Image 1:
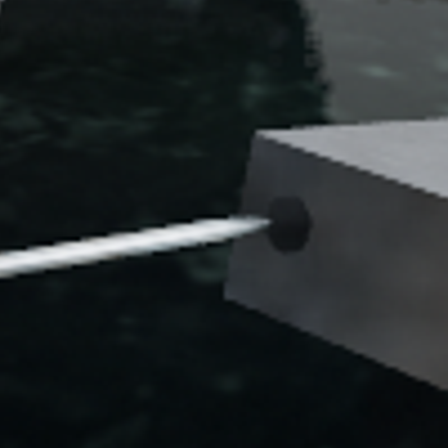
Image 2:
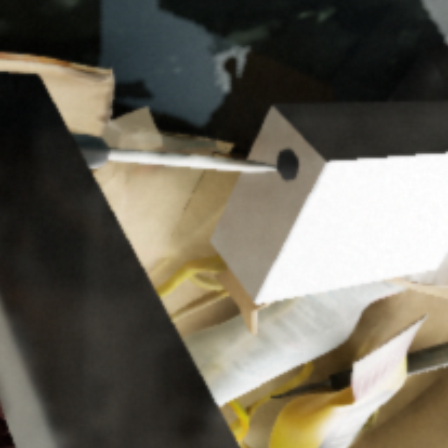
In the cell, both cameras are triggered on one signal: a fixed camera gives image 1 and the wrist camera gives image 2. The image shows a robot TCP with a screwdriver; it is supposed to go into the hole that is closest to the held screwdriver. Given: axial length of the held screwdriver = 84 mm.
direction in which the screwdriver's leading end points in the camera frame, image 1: [0.84, -0.22, 0.50]
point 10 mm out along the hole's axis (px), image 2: (240, 168)
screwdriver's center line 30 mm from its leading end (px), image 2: (115, 154)
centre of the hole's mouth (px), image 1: (287, 224)
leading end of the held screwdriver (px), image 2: (274, 168)

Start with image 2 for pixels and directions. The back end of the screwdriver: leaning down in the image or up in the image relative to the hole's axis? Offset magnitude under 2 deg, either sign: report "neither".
up
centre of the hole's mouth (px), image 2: (287, 164)
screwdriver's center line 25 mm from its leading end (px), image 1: (40, 259)
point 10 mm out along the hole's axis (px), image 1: (211, 232)
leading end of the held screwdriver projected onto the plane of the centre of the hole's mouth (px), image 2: (288, 167)
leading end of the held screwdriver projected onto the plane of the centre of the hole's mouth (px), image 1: (289, 219)
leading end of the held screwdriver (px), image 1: (267, 221)

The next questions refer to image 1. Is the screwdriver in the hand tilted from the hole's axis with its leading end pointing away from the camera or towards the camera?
towards

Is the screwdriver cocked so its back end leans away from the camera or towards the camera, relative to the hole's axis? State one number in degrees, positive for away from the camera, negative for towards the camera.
7
